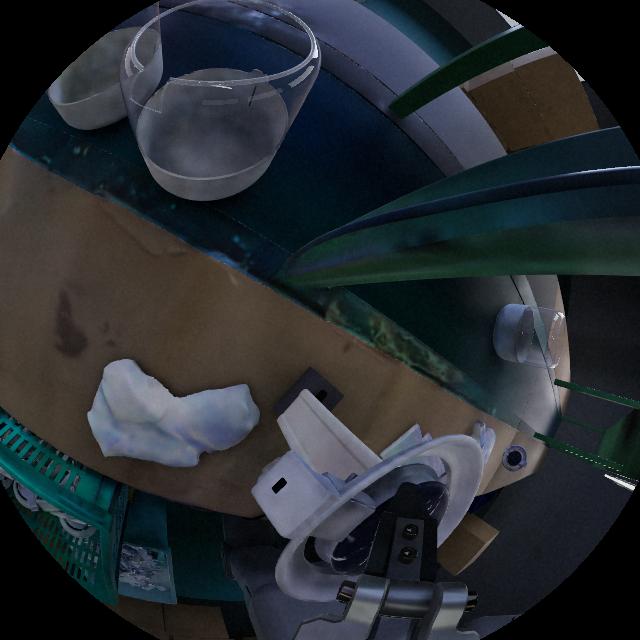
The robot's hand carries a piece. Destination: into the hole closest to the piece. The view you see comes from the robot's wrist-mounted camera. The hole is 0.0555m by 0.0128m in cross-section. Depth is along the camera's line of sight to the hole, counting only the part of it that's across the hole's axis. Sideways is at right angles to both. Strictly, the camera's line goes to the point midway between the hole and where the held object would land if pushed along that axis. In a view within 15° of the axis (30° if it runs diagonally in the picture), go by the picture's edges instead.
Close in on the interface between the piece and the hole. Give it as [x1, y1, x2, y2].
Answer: [220, 310, 410, 500]
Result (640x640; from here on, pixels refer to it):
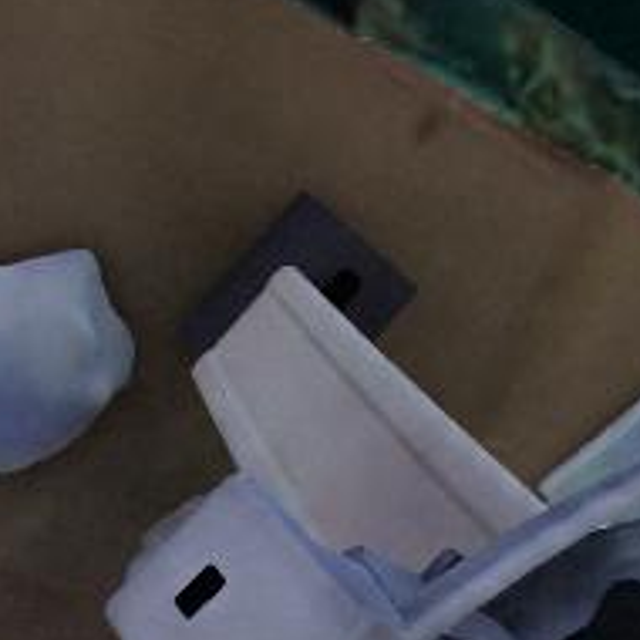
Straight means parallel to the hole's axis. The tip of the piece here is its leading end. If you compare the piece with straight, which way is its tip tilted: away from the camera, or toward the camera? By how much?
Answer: Away from the camera, 4 degrees
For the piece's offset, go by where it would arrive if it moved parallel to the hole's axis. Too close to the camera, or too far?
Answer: Too close.
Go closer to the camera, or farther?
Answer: Farther.
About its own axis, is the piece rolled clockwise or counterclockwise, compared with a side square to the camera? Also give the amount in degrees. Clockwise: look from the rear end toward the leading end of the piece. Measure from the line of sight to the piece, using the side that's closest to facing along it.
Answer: 17° counterclockwise
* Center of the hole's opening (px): (305, 328)
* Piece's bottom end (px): (246, 325)
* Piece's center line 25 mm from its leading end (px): (267, 356)
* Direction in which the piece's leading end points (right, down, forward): [-0.37, -0.07, 0.93]
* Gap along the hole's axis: 8.6 mm
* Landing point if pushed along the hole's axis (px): (238, 315)
